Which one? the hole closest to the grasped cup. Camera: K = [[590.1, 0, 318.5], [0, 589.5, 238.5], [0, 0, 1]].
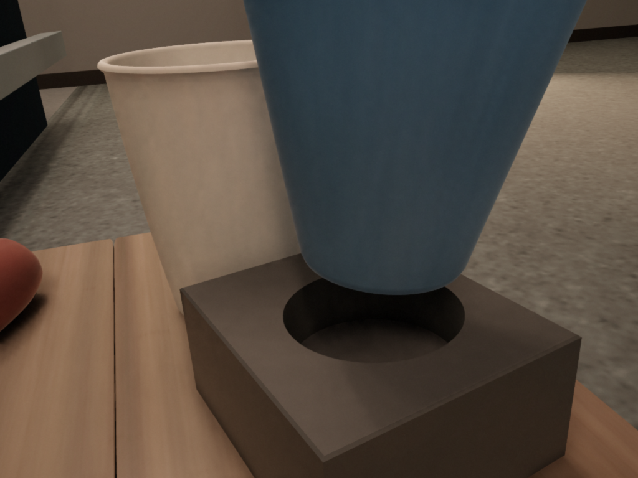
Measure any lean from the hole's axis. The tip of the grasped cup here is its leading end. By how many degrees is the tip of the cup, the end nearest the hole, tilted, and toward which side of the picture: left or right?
5° to the left
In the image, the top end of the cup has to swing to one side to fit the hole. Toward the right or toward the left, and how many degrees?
Toward the left, 5°
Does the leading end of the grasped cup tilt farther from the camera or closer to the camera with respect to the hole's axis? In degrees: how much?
Farther, 1°
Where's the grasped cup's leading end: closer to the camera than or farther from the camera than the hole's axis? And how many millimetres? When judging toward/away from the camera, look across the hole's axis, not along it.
Closer, 6.6 mm
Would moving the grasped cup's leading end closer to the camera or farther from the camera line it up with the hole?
Farther
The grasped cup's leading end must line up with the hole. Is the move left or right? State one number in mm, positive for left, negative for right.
2.7
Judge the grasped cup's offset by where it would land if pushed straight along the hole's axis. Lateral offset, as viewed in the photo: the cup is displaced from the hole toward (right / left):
Right
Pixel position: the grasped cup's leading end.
(381, 258)
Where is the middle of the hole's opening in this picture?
(372, 309)
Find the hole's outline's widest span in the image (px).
182 px
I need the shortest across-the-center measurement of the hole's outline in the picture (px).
93 px
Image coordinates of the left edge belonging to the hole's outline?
(283, 310)
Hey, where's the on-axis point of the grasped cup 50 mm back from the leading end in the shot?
(400, 58)
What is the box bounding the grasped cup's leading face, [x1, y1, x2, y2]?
[302, 226, 462, 298]
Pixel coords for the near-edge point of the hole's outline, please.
(372, 362)
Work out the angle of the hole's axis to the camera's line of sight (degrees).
60°
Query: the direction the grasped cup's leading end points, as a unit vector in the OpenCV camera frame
[-0.04, 0.91, 0.42]
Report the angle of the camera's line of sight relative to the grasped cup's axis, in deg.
64°
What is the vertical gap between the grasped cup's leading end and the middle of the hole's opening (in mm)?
19.3 mm
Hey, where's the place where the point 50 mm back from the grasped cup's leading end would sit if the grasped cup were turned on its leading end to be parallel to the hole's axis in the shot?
(379, 58)
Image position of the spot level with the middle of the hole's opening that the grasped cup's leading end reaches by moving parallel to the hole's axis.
(382, 322)
